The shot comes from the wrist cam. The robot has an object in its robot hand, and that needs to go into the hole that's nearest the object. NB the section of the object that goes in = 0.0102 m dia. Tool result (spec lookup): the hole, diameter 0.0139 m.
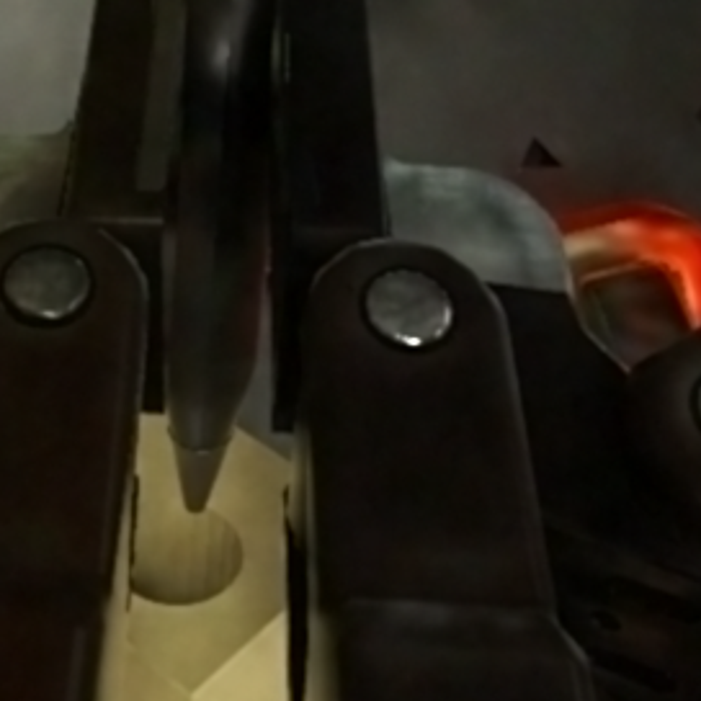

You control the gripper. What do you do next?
Move the object 1.8 mm left and 3.1 mm closer to the camera. Then push it straight in.
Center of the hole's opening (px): (173, 549)
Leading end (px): (194, 505)
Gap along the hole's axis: 2.9 mm
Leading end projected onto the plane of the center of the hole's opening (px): (193, 528)
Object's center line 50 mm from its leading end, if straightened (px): (228, 68)
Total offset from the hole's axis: 3.6 mm
